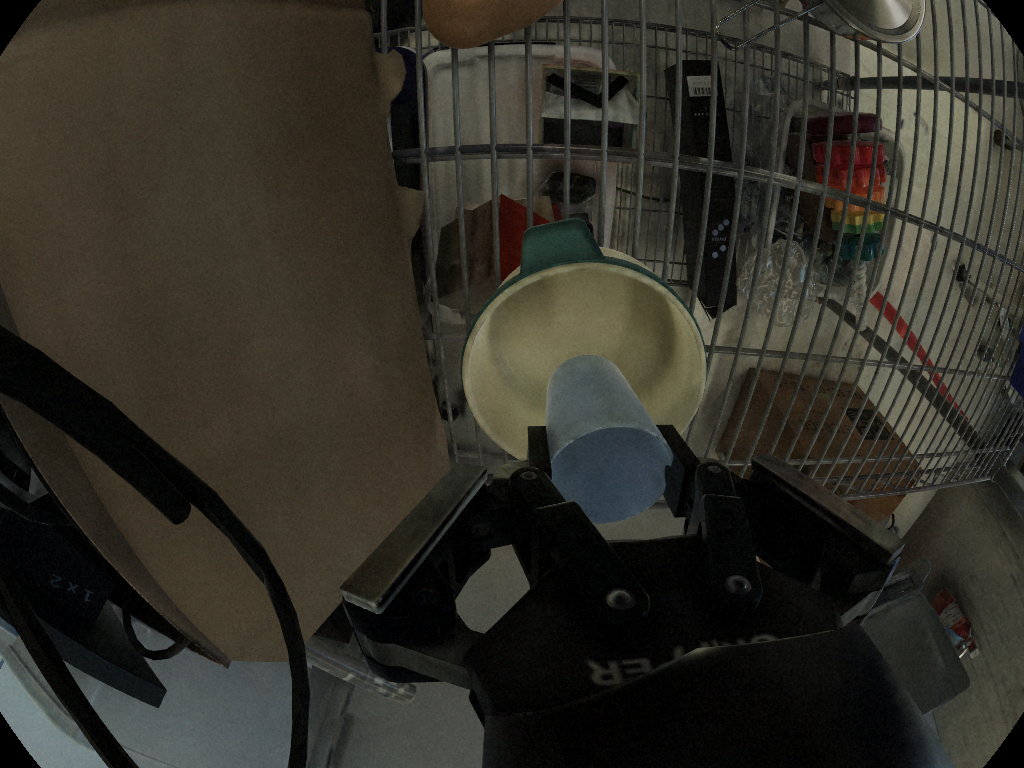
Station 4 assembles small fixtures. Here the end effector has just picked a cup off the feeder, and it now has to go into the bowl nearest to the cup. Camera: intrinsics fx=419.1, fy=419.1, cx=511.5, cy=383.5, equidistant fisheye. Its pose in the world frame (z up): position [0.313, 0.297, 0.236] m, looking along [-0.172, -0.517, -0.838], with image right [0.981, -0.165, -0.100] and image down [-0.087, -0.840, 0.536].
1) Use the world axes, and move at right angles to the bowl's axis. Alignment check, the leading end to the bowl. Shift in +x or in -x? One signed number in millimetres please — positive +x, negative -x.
0.4
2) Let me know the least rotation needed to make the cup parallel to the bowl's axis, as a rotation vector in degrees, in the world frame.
[2, -6, 0]
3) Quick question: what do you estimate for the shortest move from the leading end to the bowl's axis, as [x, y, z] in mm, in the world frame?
[0.4, -0.7, 0.0]
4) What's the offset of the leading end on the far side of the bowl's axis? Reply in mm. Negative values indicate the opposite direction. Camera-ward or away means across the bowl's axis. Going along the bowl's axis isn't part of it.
-0.7
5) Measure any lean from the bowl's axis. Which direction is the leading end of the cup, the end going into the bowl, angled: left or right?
left
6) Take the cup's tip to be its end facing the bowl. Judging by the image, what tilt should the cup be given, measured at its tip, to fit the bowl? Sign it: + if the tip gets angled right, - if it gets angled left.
6°
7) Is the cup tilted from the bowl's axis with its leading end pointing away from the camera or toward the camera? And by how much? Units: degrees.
away, 2°
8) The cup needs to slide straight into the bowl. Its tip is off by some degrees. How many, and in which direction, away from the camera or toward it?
2 degrees, away from the camera.
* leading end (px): (585, 388)
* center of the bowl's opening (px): (586, 387)
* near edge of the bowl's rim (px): (574, 271)
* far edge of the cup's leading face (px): (588, 420)
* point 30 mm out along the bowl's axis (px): (589, 424)
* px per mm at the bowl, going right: 2.0
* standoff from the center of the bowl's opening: 2.1 mm
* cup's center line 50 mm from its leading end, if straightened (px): (590, 457)
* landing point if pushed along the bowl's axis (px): (585, 386)
